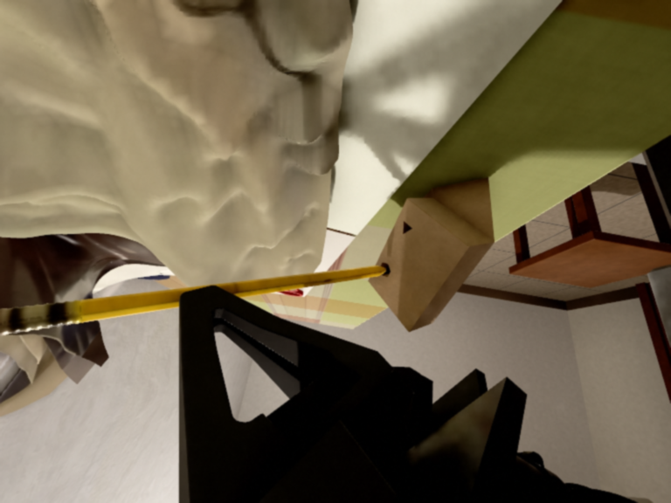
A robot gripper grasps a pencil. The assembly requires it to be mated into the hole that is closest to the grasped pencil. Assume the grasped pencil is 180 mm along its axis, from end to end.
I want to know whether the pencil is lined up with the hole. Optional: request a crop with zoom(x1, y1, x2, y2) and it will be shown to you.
zoom(310, 210, 410, 310)
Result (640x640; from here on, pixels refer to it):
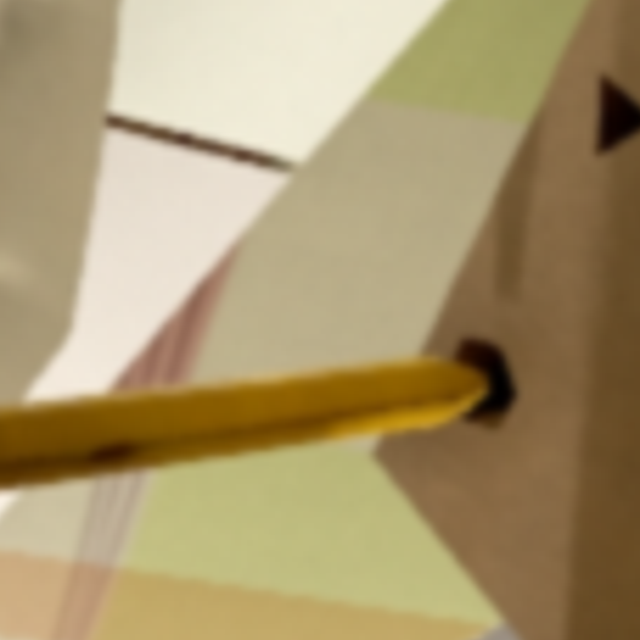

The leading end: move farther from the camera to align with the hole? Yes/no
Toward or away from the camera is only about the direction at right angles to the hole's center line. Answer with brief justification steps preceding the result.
Leading end at [480, 382], hole at [480, 382]
Gap along the axis ≈ 1.9 mm
Pushed straight in, it lands at [492, 380]
Its miss has a component of 11.9 px closer to the camera
Scale that way ≈ 5.94 px/mm
Offset = 11.9 / 5.94 = 2.0 mm
So: Yes

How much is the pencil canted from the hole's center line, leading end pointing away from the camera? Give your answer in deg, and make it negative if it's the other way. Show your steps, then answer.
If it were straight, the pencil would be seen about 48° from end-on
It's seen about 40° from end-on
Its back end leans 48 - 40 = 8° closer to the camera, so its leading end points farther from the camera
So: 8
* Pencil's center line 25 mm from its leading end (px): [327, 403]
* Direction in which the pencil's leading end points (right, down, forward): [0.76, -0.04, 0.65]
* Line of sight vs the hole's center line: 48°
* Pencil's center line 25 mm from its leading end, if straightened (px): [305, 415]
